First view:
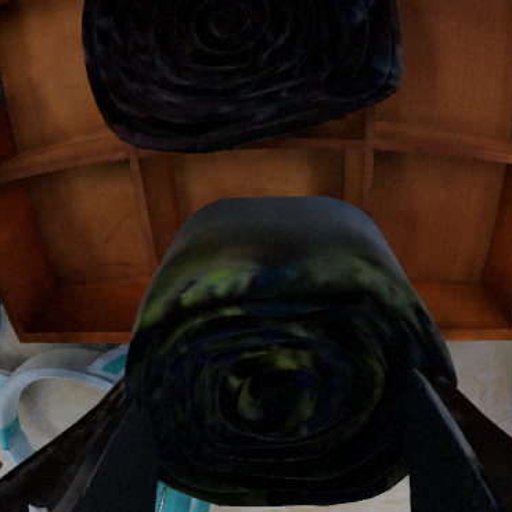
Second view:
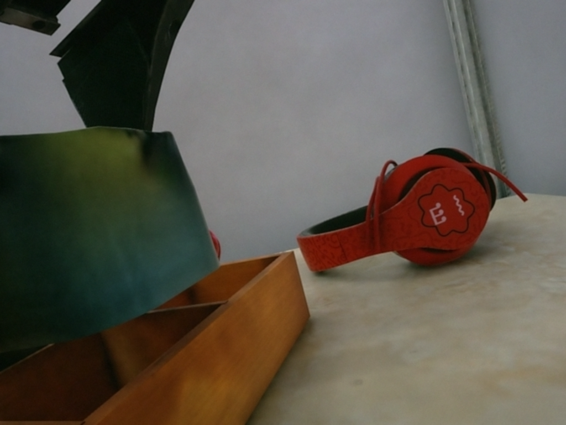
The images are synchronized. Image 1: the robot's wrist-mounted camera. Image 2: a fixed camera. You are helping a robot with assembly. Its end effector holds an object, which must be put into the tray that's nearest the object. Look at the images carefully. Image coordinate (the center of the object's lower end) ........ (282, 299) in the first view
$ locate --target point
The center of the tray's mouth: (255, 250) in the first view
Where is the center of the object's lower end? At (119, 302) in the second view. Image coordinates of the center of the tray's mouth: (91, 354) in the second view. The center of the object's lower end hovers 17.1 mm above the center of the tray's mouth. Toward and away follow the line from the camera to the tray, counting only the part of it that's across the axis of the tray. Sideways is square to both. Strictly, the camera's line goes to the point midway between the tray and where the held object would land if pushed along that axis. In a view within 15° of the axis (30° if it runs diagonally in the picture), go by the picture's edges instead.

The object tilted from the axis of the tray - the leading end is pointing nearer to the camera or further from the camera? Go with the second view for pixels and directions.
nearer
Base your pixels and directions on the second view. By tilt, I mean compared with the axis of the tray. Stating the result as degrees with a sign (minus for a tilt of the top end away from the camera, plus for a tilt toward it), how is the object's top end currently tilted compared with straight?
-3°
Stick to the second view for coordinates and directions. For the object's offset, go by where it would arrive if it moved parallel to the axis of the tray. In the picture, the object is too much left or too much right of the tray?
Too much right
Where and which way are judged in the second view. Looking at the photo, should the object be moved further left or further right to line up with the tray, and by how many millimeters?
Further left, 16 mm
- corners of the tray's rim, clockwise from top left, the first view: (137, 157), (364, 147), (350, 331), (172, 333)
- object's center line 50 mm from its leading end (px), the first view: (284, 394)
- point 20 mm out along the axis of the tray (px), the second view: (76, 309)
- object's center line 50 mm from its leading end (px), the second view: (80, 189)
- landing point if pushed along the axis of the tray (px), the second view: (130, 340)
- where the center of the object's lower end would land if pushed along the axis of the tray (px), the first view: (282, 275)
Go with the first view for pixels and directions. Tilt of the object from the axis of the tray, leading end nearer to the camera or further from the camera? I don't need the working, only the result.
further
